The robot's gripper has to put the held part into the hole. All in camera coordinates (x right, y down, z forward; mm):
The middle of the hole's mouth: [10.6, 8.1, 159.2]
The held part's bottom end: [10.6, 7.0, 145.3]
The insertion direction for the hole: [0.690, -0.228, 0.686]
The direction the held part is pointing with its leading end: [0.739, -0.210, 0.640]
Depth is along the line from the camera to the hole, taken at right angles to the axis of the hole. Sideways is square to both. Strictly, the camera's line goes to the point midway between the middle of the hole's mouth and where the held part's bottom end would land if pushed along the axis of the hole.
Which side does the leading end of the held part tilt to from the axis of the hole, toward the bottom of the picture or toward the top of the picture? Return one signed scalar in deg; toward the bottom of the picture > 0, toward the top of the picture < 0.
2.2
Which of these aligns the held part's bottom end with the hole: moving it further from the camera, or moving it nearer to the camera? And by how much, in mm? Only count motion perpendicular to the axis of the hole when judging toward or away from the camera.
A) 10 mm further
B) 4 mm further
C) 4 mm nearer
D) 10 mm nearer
A
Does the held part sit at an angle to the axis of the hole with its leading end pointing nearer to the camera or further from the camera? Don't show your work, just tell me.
nearer
